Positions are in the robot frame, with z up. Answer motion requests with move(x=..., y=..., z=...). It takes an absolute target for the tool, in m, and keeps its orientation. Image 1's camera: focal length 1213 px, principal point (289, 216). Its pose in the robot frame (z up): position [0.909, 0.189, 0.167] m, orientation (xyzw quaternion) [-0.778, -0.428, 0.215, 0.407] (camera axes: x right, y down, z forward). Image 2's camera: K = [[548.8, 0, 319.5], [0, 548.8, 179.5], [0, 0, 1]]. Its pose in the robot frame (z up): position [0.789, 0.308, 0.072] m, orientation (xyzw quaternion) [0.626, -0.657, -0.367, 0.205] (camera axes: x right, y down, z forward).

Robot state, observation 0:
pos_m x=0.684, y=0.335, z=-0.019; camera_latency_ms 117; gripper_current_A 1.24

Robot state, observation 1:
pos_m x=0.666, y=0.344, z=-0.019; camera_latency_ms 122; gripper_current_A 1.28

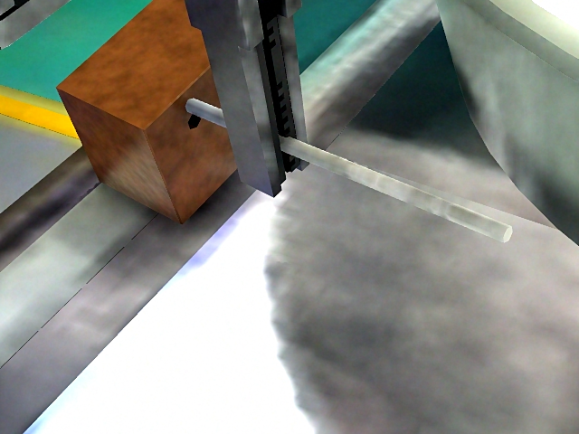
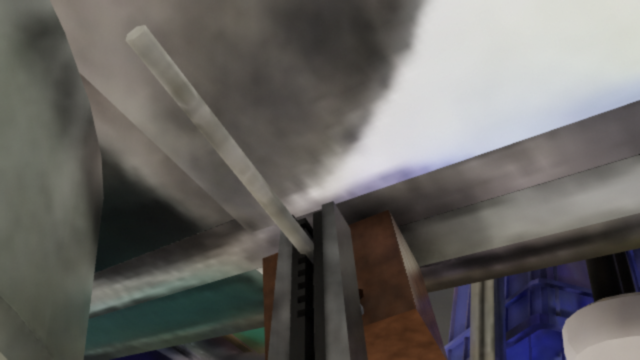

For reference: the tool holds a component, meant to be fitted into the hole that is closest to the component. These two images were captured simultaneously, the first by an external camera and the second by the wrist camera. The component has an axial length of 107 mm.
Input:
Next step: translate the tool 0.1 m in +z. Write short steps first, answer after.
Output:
Now at x=0.666, y=0.344, z=-0.019
Move by x=0.000, y=0.000, z=0.100
x: 0.666 + 0.000 = 0.666
y: 0.344 + 0.000 = 0.344
z: -0.019 + 0.100 = 0.081
Answer: move(x=0.666, y=0.344, z=0.081)
